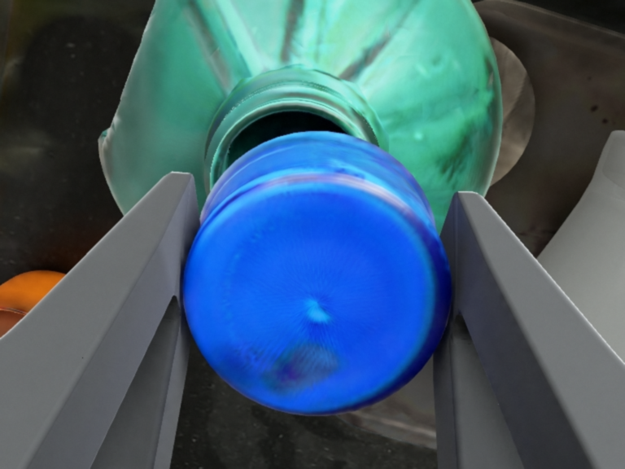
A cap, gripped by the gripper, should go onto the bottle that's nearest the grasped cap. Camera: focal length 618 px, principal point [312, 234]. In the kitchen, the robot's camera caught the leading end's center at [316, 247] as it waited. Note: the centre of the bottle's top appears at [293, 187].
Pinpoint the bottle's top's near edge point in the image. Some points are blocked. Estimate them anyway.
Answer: [296, 100]
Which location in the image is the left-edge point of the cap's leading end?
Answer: [199, 242]
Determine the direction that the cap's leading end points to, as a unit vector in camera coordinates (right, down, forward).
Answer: [0.00, -0.31, 0.95]
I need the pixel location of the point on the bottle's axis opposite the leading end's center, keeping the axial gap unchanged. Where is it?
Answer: [291, 204]
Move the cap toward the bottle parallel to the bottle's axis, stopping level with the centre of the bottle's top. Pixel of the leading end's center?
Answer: [316, 226]
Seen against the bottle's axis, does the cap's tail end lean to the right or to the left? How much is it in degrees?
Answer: 0 degrees
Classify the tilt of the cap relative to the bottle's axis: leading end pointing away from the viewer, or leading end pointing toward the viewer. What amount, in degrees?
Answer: 0 degrees
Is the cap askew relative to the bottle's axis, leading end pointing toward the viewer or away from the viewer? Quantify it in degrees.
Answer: 0 degrees
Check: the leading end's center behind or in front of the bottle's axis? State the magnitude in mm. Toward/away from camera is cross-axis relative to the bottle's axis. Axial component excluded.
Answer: 6 mm behind
